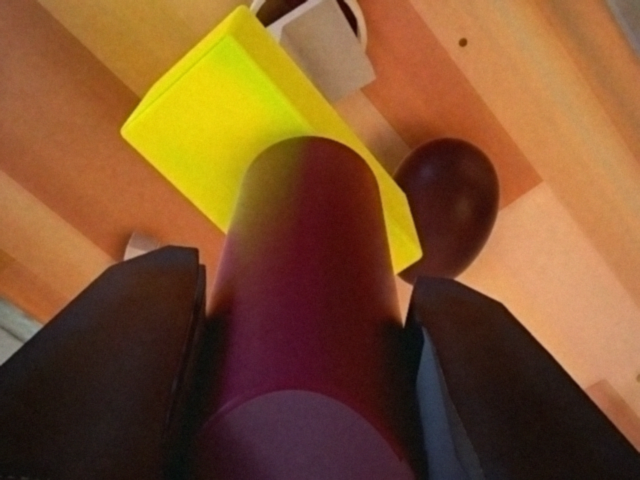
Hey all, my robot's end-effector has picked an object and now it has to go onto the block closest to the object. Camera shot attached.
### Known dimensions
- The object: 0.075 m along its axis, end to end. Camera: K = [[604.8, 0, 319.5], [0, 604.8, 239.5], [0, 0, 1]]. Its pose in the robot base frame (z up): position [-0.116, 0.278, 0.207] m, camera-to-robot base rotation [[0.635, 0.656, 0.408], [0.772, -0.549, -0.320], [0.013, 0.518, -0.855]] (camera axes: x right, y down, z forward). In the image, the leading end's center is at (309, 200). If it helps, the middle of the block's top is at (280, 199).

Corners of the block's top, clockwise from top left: (114, 133), (228, 30), (426, 257), (320, 326)
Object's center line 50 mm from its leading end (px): (300, 392)
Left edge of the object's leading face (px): (239, 196)
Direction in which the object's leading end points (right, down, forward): [0.01, -0.52, 0.85]
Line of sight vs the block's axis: 28°
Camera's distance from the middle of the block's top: 12.0 cm
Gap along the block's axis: 3.4 mm
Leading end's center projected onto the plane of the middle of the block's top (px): (309, 192)
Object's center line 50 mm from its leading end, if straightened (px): (308, 392)

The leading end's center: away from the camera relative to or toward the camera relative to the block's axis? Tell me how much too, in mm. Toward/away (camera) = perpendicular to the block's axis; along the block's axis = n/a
Toward, 1.9 mm

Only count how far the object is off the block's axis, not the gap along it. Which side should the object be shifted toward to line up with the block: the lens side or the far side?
the far side

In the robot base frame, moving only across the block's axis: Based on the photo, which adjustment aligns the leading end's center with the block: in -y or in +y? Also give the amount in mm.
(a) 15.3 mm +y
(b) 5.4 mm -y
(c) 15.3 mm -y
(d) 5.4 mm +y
b

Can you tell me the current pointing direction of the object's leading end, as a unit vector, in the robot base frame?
[0.01, 0.02, -1.00]

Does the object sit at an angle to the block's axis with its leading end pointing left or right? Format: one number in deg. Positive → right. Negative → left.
1

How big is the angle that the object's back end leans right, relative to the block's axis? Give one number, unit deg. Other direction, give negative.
-1

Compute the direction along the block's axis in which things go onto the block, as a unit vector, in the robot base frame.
[0.00, 0.00, -1.00]

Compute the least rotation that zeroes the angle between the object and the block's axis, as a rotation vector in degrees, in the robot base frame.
[-1, 1, 0]

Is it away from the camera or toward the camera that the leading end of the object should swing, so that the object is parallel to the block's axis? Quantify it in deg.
0°
